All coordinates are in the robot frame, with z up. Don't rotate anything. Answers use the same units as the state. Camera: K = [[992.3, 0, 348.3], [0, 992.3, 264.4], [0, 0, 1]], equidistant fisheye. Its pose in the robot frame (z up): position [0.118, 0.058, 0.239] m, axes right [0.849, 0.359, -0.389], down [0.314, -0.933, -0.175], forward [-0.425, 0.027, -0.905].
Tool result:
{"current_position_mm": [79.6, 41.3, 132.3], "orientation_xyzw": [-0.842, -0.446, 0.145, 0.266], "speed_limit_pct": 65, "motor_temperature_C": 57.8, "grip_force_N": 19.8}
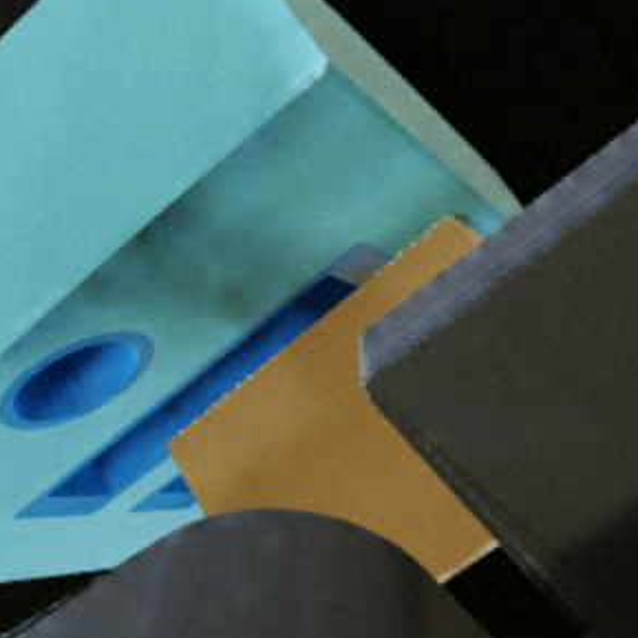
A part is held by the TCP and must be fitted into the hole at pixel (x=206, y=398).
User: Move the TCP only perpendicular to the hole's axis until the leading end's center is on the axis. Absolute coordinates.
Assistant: [70.1, 27.0, 134.0]

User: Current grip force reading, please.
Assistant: 19.8 N
